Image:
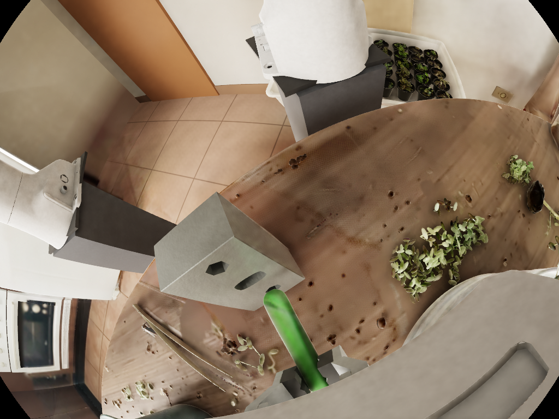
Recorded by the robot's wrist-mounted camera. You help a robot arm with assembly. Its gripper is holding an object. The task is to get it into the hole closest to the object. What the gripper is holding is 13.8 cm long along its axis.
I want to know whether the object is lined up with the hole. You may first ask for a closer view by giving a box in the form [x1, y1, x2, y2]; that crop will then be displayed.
[190, 240, 330, 380]
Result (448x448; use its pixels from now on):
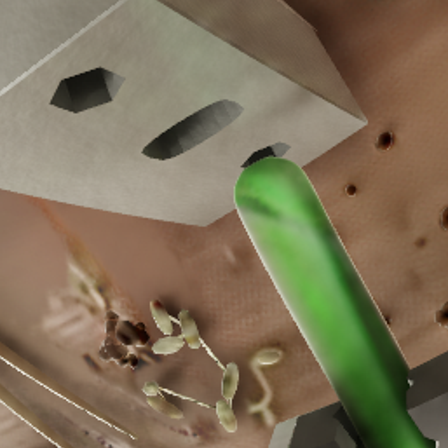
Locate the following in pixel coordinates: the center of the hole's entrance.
(193, 131)
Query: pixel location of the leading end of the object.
(257, 163)
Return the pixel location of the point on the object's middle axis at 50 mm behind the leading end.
(373, 389)
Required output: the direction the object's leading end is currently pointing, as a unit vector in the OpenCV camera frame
[-0.43, -0.76, 0.49]
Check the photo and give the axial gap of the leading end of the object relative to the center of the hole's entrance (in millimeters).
9.2 mm
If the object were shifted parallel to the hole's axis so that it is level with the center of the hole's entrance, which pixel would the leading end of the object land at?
(238, 125)
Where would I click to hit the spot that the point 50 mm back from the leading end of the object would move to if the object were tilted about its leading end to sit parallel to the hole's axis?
(378, 390)
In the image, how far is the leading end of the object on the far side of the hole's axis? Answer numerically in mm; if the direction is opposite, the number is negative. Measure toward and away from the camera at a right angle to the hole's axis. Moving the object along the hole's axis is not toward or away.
6.3
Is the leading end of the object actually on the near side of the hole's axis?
No
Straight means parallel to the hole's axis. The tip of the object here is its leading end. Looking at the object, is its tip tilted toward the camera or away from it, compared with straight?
toward
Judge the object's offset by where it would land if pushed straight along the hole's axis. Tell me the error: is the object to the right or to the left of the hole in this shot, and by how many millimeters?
To the right, 8.7 millimeters
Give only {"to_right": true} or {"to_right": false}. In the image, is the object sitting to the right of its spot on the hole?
{"to_right": true}
